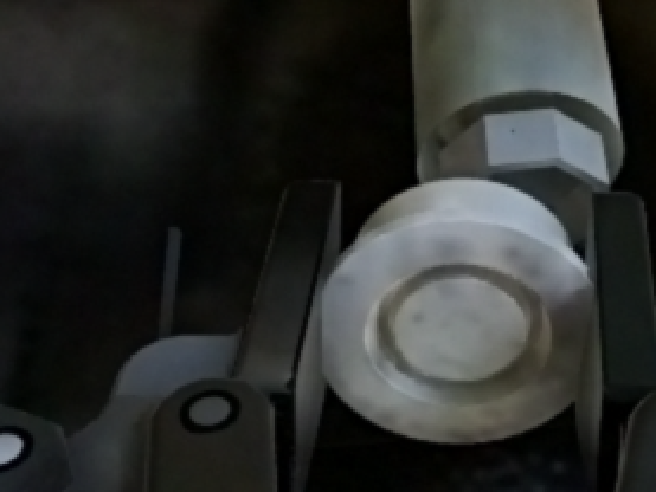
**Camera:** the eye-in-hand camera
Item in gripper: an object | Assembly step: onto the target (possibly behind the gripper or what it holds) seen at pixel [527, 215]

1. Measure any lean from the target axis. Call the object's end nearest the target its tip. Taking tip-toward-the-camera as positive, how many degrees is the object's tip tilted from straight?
-14 degrees
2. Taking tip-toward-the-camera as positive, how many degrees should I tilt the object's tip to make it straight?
14 degrees
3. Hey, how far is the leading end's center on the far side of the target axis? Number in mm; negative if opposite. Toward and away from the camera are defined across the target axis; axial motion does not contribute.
1
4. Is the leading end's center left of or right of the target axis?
Left
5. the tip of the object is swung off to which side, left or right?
right
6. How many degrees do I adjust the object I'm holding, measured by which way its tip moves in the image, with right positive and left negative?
-5°
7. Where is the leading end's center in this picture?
[463, 267]
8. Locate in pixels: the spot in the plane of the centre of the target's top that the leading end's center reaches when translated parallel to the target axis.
[460, 229]
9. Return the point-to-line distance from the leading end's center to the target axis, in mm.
9 mm
